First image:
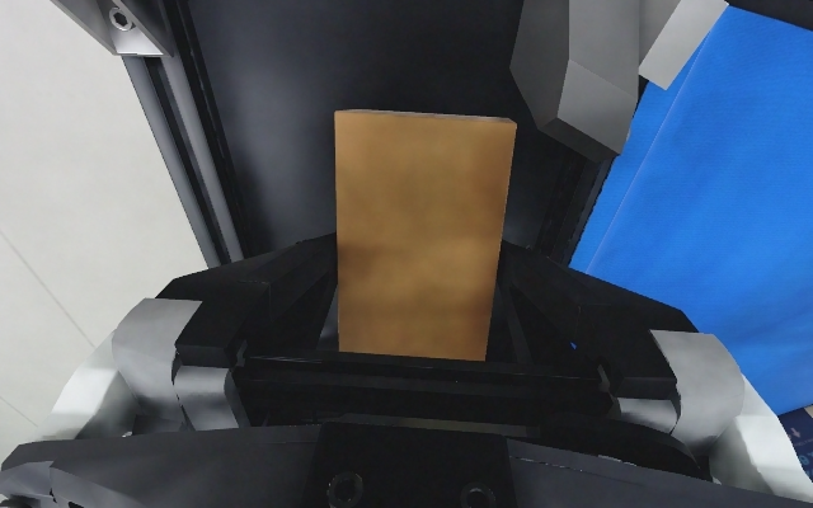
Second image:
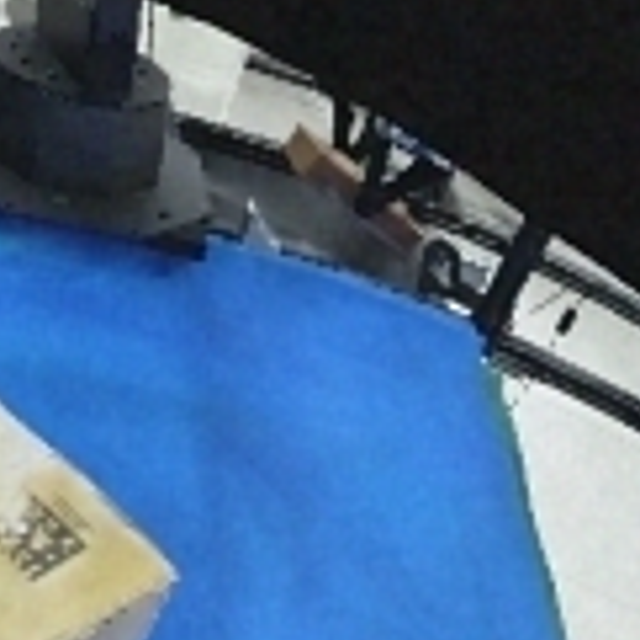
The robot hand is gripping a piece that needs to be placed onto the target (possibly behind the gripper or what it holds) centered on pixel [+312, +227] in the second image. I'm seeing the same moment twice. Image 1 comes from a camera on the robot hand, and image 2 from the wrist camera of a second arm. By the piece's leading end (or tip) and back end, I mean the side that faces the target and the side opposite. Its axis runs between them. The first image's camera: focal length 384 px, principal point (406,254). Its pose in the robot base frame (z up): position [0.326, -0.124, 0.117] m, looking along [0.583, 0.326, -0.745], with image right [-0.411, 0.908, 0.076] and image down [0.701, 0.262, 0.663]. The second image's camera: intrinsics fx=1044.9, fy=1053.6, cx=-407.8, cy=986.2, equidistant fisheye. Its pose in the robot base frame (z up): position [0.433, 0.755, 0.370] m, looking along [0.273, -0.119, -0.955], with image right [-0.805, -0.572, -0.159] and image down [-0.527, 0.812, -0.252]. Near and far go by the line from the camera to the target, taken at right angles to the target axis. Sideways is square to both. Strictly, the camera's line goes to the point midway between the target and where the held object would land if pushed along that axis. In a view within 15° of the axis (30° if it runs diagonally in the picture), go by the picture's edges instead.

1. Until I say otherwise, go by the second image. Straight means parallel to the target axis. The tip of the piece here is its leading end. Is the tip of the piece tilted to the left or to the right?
The tip is tilted to the left.
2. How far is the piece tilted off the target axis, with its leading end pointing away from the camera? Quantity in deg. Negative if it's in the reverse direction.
-16
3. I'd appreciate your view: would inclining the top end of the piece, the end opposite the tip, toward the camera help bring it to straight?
Yes
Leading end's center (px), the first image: (423,236)
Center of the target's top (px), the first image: (402,217)
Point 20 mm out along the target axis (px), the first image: (404,241)
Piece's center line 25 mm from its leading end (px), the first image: (422,255)
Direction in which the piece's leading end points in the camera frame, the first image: [0.05, -0.35, 0.94]
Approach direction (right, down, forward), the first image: [-0.08, -0.66, 0.74]
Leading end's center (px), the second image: (344,204)
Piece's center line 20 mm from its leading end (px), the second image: (359,186)
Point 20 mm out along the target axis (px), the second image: (319,207)
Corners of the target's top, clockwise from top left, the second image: (160,137), (413,219), (464,337), (186,242)
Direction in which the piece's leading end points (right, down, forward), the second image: [-0.22, 0.29, 0.93]
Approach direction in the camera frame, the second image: [0.16, 0.25, 0.95]
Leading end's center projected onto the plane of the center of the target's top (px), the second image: (330,237)
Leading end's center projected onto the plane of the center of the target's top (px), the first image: (416,194)
